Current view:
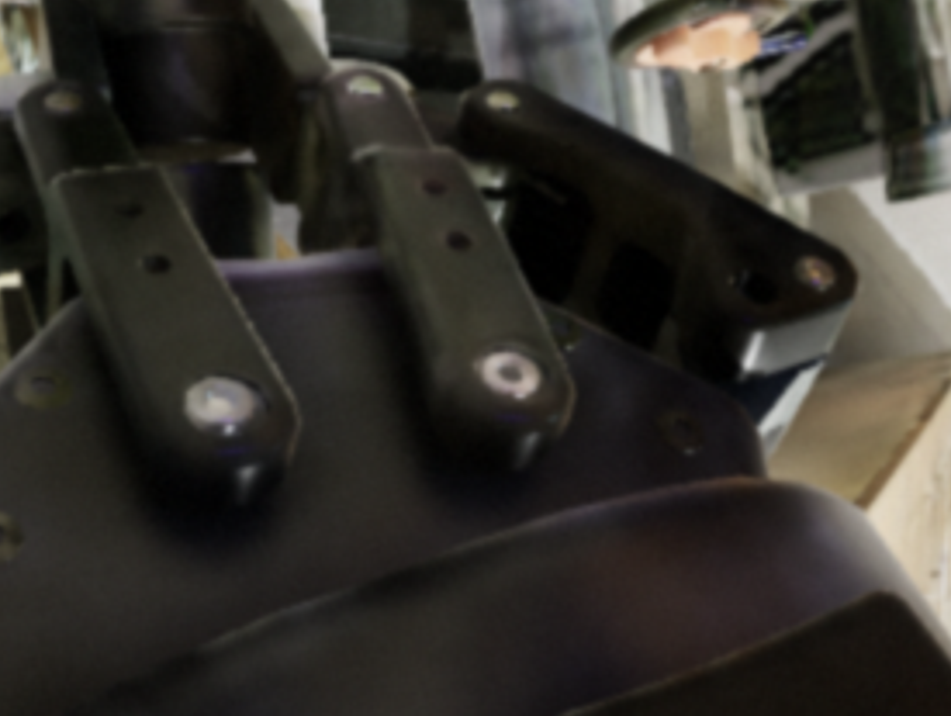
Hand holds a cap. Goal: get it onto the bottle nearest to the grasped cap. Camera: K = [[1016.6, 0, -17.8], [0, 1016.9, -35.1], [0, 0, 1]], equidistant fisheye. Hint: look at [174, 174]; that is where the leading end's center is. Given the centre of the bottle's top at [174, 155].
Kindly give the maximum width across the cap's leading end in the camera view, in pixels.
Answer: 190 px
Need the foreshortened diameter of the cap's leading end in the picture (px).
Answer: 24 px
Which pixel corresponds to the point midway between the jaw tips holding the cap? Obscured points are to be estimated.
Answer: [153, 33]
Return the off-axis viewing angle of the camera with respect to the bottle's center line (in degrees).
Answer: 82°
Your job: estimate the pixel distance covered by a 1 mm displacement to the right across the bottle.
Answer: 6.3
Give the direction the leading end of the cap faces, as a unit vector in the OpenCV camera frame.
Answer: [-0.02, -0.94, 0.33]
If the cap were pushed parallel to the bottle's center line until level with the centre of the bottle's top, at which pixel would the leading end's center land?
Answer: [173, 154]
